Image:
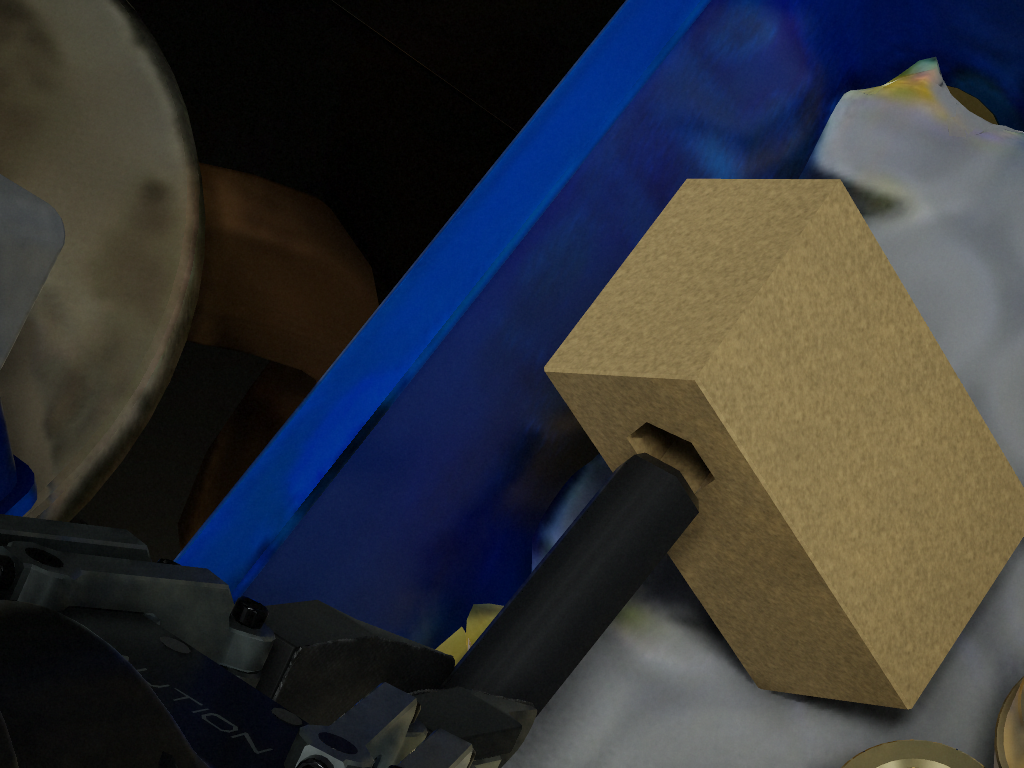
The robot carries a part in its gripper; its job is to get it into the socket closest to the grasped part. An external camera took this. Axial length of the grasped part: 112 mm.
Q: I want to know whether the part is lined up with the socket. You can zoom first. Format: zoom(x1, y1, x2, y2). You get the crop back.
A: zoom(410, 338, 840, 768)
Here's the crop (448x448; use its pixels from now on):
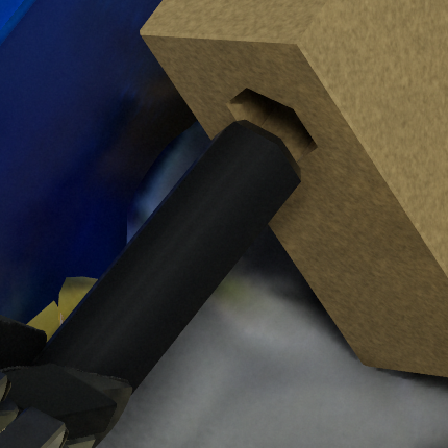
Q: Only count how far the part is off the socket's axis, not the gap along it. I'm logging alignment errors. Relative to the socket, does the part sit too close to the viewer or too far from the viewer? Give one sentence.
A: It sits too far from the viewer.
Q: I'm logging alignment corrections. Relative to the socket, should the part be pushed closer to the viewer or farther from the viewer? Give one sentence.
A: It should be pushed closer to the viewer.
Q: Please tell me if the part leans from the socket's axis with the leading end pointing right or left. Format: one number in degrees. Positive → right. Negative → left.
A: 2.8
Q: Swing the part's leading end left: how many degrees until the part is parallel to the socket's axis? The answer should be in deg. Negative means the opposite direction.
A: 2.8
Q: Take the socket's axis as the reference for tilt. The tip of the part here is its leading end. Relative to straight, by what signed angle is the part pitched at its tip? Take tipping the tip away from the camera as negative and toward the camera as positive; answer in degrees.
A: +2.5°
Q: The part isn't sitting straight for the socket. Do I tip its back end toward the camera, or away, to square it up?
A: Toward
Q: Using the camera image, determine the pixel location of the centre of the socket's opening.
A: (271, 125)
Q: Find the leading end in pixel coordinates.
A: (265, 149)
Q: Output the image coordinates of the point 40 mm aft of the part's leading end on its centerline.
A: (123, 325)
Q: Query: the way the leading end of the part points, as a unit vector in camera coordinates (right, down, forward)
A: [0.58, -0.69, 0.43]
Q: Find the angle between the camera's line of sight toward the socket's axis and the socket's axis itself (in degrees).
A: 61.4°
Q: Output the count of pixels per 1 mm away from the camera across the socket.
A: 2.9
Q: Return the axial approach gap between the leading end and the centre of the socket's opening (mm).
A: 4.0 mm
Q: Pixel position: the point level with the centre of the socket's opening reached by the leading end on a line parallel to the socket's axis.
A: (277, 132)
